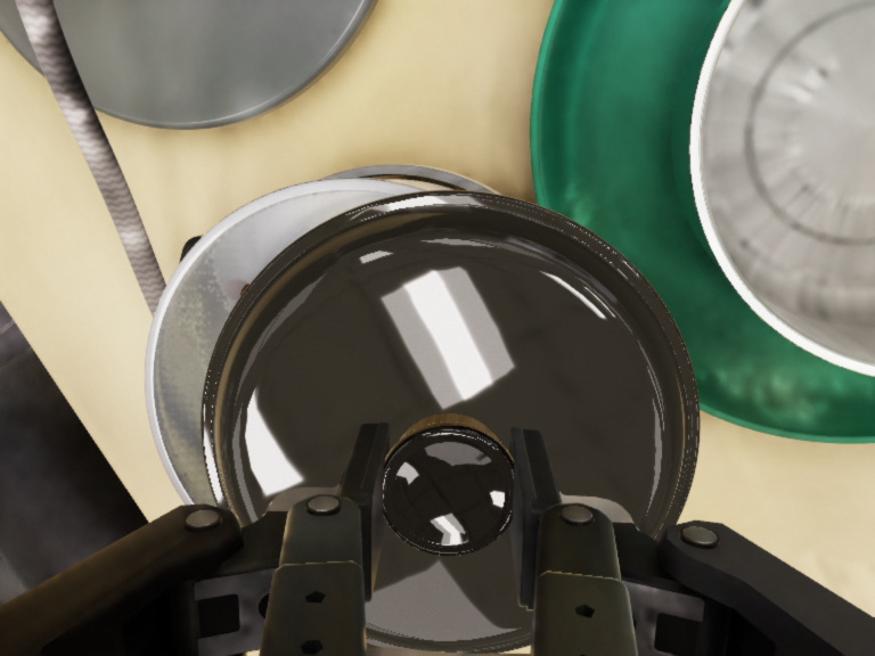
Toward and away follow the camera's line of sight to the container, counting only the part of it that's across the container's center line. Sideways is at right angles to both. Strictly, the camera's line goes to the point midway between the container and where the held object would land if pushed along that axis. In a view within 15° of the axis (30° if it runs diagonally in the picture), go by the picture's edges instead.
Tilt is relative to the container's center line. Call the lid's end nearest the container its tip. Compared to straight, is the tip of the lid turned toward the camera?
No

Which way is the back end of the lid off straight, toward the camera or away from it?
Toward the camera, by 4.4°.

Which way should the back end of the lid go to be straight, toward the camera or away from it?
Away from the camera, by 4.4°.

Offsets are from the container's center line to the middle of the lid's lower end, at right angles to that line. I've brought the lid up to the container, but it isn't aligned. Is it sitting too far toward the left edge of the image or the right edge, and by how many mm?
The right edge, 24 mm

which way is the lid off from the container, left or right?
right

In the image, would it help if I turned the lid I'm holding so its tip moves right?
Yes

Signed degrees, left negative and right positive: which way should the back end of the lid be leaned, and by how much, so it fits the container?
-6.5°

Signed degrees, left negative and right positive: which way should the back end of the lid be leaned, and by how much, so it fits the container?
-6.5°
